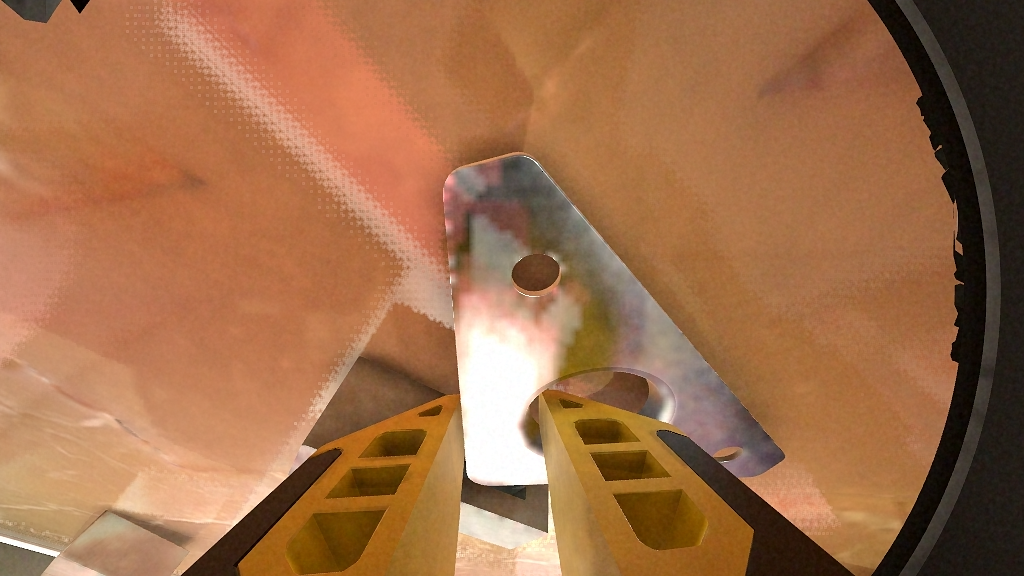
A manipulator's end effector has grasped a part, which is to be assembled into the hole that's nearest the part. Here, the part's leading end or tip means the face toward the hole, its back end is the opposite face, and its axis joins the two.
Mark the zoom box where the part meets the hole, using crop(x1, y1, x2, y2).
crop(380, 46, 910, 576)
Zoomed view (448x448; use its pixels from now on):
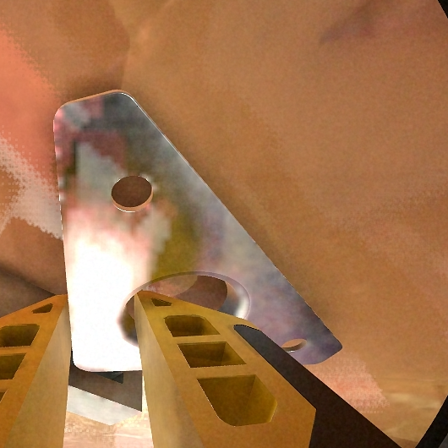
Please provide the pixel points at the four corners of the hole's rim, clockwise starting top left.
[50, 343], [123, 372], [123, 384], [47, 355]
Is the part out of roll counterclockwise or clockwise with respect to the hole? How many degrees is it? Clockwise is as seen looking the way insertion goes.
counterclockwise, 6 degrees
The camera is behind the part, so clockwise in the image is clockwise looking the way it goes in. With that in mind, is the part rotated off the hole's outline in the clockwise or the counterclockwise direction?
It's rotated off in the counterclockwise direction.
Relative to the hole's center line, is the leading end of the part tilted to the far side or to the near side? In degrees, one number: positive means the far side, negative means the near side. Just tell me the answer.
-15
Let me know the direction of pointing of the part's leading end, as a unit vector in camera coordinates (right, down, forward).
[-0.73, 0.58, 0.36]
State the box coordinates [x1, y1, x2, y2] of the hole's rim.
[47, 343, 123, 384]
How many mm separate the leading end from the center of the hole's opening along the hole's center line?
3 mm
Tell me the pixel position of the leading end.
[80, 366]
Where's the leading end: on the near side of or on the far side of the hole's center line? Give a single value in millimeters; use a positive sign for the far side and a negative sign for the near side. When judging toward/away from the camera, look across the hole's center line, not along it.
-5
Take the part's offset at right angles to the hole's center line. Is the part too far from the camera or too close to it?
Too close to the camera, by 5 mm.
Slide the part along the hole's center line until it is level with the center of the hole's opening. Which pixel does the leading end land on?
[77, 369]
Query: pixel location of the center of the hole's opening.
[87, 364]
